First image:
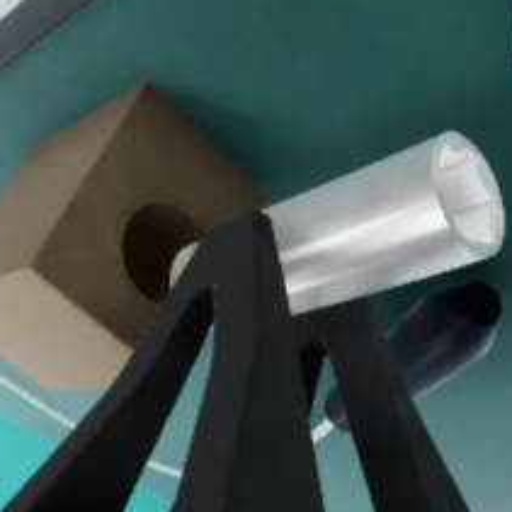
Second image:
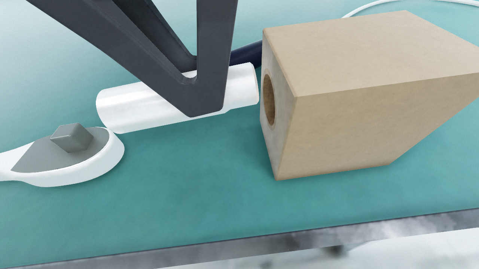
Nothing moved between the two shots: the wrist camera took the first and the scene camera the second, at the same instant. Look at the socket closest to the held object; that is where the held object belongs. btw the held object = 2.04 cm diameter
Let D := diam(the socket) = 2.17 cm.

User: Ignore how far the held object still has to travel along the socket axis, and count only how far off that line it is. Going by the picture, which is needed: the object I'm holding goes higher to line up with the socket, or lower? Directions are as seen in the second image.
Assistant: lower

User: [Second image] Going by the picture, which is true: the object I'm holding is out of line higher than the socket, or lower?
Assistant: higher

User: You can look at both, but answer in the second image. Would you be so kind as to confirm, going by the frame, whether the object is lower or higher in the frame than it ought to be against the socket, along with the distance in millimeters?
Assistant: Higher, 8 mm

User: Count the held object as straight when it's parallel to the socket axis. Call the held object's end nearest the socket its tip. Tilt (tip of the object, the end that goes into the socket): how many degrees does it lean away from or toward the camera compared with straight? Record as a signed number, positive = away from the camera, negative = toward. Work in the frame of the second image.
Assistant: -2°

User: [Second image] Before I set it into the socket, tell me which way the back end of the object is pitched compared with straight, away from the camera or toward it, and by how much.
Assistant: Away from the camera by 2°

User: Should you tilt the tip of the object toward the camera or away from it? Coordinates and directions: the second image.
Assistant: away

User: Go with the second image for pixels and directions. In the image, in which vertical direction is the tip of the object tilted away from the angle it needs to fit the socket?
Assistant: Up

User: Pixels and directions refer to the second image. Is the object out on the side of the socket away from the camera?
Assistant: Yes
